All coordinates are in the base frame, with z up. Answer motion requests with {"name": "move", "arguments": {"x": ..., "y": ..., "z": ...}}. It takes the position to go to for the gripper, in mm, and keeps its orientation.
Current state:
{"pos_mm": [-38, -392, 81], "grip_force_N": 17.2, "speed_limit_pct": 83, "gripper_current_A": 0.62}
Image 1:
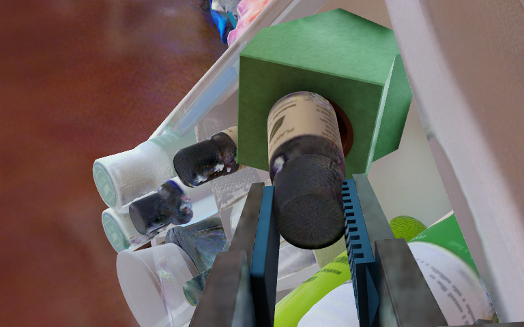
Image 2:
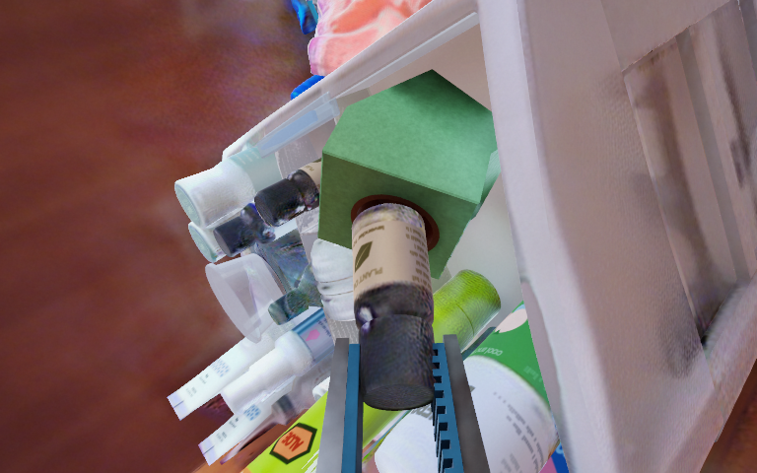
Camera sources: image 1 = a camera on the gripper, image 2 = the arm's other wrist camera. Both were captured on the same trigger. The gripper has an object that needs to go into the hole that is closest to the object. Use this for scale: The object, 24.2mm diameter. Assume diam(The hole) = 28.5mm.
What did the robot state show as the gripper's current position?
[-38, -392, 81]
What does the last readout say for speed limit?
83%
